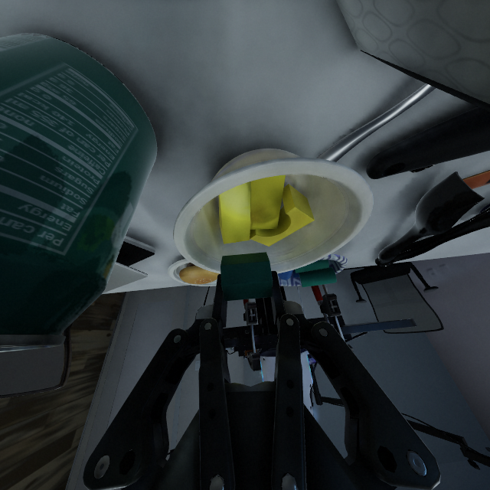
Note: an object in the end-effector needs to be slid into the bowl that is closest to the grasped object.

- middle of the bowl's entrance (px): [269, 246]
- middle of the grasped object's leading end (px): [244, 256]
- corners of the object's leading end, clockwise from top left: [221, 255], [266, 251], [264, 257], [225, 260]
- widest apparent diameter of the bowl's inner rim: 178 px
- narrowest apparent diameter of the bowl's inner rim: 92 px
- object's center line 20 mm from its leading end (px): [246, 277]
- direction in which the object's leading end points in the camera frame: [-0.08, -0.93, 0.35]
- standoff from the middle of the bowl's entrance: 2 mm
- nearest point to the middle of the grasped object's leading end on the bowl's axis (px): [269, 248]
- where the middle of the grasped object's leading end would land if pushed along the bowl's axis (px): [244, 254]
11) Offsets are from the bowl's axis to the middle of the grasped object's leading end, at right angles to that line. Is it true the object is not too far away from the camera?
No
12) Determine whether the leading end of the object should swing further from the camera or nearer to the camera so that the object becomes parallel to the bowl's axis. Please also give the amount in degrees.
9.9° further
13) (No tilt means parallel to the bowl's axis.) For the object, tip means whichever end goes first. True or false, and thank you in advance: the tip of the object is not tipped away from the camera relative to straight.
True
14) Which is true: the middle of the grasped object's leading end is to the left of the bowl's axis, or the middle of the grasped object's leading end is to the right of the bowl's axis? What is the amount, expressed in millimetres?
23 mm left
